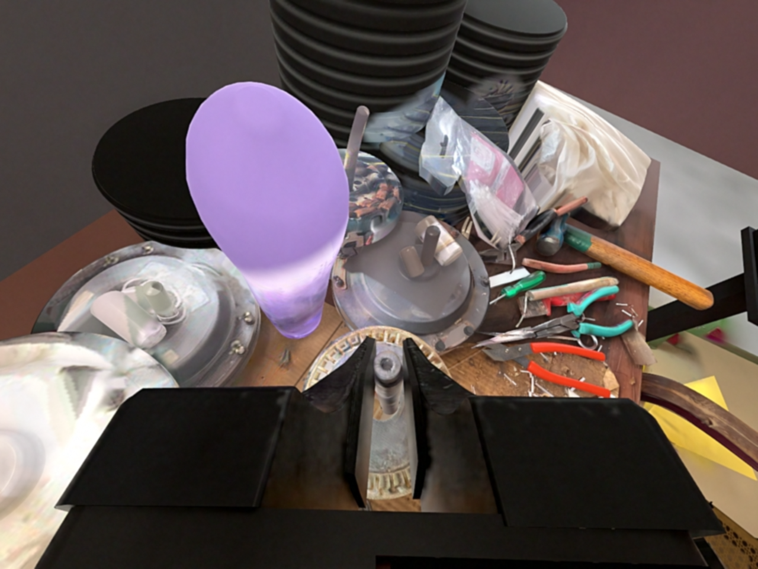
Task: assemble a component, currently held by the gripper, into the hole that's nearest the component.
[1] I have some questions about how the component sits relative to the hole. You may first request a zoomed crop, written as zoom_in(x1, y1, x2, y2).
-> zoom_in(330, 350, 430, 450)
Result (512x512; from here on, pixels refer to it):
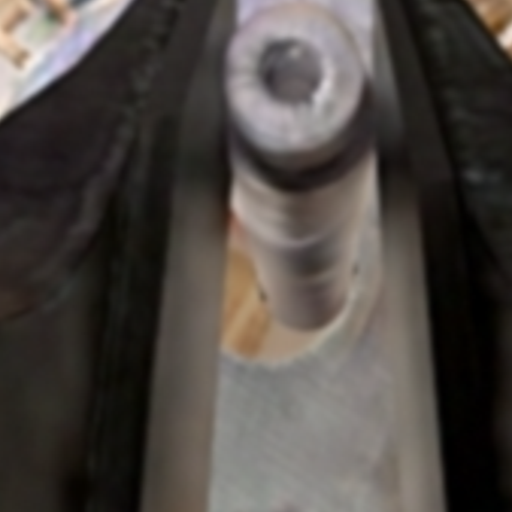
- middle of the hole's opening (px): (268, 264)
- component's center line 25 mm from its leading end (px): (304, 254)
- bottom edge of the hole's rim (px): (269, 362)
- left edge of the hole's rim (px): (180, 262)
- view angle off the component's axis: 8 degrees
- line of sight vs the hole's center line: 10 degrees
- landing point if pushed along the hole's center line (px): (301, 284)
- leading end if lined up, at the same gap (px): (272, 261)
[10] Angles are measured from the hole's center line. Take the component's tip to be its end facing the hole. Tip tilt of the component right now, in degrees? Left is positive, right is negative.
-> -10°
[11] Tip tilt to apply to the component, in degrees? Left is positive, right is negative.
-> +10°
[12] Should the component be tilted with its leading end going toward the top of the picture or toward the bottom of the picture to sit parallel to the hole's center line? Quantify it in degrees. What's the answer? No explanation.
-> 3 degrees up
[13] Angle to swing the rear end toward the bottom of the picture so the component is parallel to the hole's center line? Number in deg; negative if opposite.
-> 3
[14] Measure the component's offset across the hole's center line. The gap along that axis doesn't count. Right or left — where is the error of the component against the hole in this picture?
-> Right
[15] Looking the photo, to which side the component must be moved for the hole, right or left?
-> Left
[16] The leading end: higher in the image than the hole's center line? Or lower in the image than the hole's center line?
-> lower
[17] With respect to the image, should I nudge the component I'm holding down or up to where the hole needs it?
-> up
